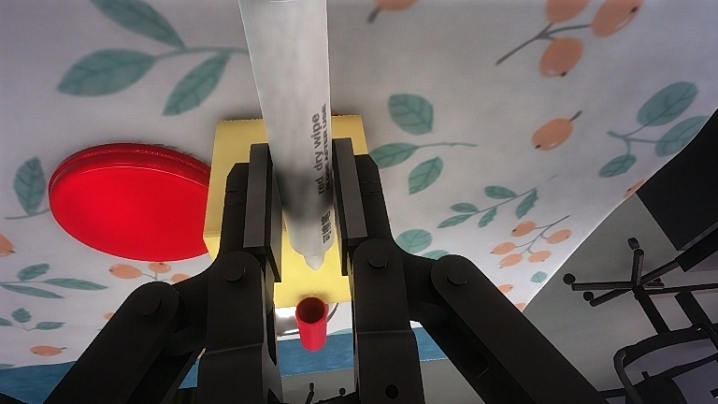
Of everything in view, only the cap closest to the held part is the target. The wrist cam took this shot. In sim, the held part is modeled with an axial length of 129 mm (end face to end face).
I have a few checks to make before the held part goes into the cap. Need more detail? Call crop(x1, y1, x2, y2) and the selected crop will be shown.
crop(230, 210, 370, 350)
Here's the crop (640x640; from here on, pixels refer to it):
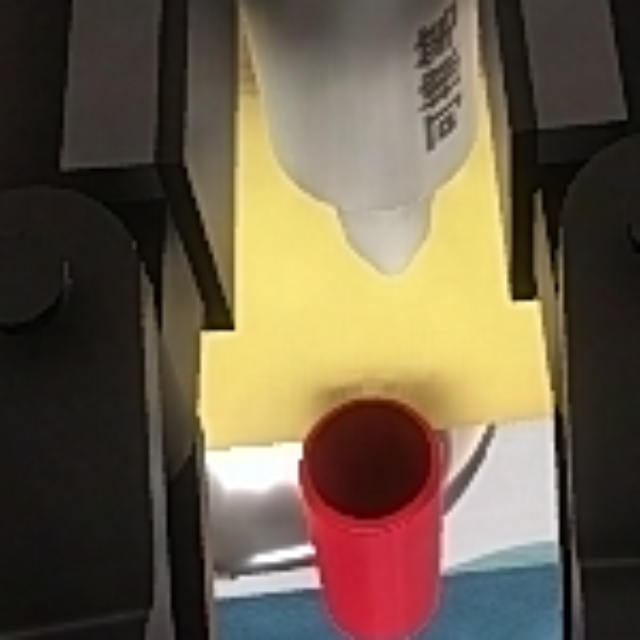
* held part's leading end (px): x=392, y=263
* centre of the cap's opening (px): x=370, y=459
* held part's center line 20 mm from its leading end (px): x=379, y=156
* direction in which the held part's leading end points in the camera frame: [-0.03, 0.59, 0.81]
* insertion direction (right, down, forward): [-0.05, 0.63, 0.78]
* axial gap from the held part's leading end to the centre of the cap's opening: 34.2 mm
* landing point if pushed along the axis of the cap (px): x=401, y=422
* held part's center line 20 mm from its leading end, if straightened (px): x=384, y=146
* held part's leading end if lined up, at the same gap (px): x=355, y=304
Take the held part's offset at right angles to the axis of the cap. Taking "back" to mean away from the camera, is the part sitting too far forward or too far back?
too far back
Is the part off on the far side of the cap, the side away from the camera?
Yes
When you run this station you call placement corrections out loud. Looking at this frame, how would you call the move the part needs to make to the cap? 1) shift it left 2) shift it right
1
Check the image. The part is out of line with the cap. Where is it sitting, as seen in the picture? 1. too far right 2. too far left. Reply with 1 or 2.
1
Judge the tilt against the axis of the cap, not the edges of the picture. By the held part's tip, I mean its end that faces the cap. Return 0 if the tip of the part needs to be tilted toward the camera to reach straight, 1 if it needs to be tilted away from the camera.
0
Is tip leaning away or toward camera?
away
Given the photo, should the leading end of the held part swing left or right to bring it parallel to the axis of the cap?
left
